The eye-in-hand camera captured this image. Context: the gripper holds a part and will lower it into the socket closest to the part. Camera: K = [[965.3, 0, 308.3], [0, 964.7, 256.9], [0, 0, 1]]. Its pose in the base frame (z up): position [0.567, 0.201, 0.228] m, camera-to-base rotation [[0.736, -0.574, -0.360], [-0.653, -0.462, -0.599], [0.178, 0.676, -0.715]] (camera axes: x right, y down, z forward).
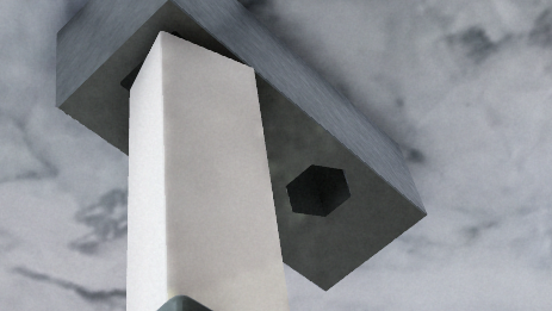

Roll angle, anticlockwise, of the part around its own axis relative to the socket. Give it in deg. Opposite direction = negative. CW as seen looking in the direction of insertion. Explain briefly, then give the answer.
Across its leading end, its midline runs from (144, 60) to (237, 97)
Matched to the socket, that would run from (153, 48) to (228, 108)
So it's rolled about 19° anticlockwise
So: 19
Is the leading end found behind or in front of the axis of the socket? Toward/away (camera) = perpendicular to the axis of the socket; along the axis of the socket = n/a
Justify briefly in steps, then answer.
Leading end at (191, 79), socket at (185, 87)
Gap along the axis ≈ 2.5 mm
Pushed straight in, it lands at (190, 73)
Its miss has a component of 13.4 px toward the viewer
Scale that way ≈ 3.67 px/mm
Offset = 13.4 / 3.67 = 3.7 mm
So: in front
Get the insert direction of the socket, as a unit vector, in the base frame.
[0.00, 0.00, -1.00]
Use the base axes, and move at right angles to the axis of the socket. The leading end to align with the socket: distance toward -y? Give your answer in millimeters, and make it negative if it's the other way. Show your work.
Move to the right ≈ -1.8 mm, along [0.78, -0.62, 0.00]
Move away from the viewer ≈ 3.7 mm, along [-0.62, -0.78, 0.00]
y: -1.8 × -0.62 + 3.7 × -0.78 = -1.8 mm
So: 1.8
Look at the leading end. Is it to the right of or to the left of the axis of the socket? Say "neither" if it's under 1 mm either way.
right
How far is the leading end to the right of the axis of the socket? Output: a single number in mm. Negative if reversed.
1.8
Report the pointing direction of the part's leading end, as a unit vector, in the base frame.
[0.04, -0.03, -1.00]
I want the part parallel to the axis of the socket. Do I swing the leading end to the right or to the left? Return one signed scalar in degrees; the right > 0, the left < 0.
-3
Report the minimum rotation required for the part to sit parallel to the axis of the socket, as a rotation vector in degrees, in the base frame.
[2, 2, 0]
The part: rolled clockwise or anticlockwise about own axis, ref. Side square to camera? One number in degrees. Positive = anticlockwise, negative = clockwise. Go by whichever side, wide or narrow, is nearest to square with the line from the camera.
-28
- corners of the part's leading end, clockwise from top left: (160, 28), (255, 67), (220, 125), (128, 90)
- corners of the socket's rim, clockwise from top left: (118, 83), (174, 29), (249, 91), (195, 140)
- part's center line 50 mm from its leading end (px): (201, 222)
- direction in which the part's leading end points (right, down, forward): [-0.12, -0.68, 0.72]
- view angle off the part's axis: 33 deg
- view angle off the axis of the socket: 33 deg
